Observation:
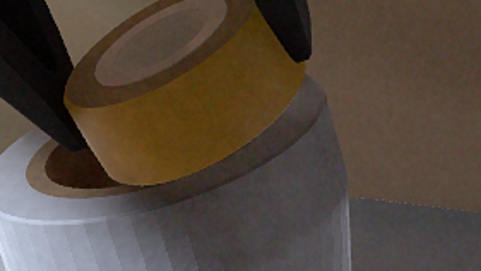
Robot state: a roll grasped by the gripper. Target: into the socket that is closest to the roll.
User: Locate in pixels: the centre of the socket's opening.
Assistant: (150, 137)
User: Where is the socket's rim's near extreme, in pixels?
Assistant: (161, 176)
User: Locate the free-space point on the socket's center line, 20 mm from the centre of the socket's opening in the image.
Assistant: (121, 46)
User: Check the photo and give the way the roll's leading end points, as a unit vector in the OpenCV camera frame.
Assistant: [0.49, 0.79, 0.36]
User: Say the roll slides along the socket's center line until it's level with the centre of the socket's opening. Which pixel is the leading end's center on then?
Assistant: (218, 157)
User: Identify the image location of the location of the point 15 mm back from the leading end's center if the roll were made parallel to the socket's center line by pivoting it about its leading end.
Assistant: (185, 47)
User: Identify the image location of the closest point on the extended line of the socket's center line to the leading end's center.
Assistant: (139, 101)
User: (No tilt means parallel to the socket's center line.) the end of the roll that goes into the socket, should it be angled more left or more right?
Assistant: left
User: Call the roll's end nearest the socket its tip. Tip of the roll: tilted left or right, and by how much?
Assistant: Right by 13°
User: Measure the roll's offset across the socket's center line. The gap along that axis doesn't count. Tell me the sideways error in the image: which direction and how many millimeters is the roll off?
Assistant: Right, 11.6 mm
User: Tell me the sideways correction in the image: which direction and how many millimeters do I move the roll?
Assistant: Left, 11.6 mm
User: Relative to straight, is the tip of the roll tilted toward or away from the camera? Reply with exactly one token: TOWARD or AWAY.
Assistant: AWAY
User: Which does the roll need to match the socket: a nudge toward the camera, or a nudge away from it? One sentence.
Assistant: It needs a nudge away from the camera.
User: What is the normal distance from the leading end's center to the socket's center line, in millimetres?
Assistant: 24.1 mm
